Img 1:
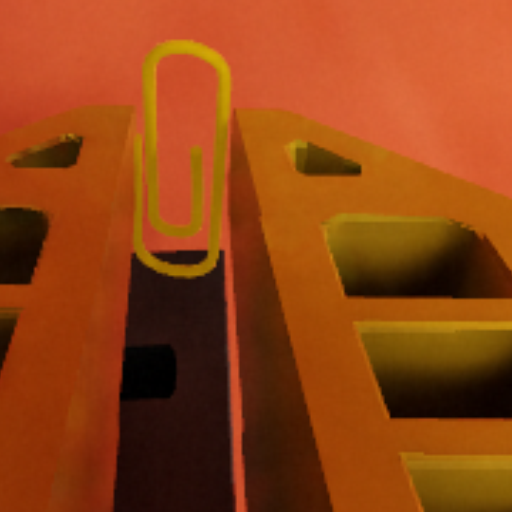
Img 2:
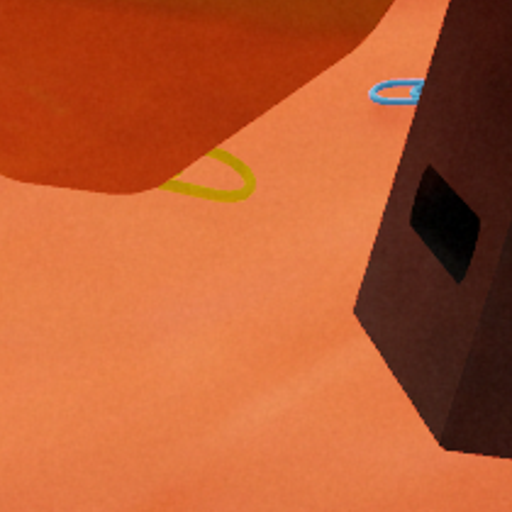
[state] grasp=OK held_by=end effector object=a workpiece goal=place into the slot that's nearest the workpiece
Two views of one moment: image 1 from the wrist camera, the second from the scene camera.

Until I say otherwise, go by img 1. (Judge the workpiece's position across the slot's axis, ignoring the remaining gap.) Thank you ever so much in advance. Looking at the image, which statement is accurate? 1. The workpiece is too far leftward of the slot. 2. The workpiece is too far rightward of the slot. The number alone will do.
2
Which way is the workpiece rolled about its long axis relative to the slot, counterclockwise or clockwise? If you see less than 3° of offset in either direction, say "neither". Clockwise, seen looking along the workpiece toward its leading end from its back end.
clockwise
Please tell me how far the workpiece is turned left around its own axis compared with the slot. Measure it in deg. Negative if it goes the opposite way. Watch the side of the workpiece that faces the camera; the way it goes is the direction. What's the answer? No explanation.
+10
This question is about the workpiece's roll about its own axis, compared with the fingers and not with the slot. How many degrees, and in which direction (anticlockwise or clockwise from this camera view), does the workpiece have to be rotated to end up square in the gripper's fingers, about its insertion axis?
10°, anticlockwise
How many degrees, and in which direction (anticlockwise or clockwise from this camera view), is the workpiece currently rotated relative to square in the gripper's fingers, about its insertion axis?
10°, clockwise
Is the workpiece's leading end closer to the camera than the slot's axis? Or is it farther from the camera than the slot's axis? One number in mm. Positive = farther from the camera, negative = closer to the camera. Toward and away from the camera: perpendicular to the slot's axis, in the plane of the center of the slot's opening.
+1.1
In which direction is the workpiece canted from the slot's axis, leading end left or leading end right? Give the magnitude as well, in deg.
left, 3°
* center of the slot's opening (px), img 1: (114, 372)
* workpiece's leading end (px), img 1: (175, 274)
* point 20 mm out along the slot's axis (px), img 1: (95, 272)
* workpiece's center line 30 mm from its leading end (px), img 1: (175, 80)
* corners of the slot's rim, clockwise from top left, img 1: (53, 348), (177, 344), (177, 398), (48, 402)
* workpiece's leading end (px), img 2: (256, 182)
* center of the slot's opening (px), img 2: (443, 222)
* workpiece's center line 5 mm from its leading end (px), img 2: (205, 171)
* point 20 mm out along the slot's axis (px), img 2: (240, 185)
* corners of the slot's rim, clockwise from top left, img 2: (426, 159), (483, 222), (462, 289), (407, 221)
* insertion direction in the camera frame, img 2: [0.93, 0.23, 0.28]
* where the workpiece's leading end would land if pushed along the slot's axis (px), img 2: (407, 209)
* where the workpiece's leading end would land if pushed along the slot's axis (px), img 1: (183, 351)
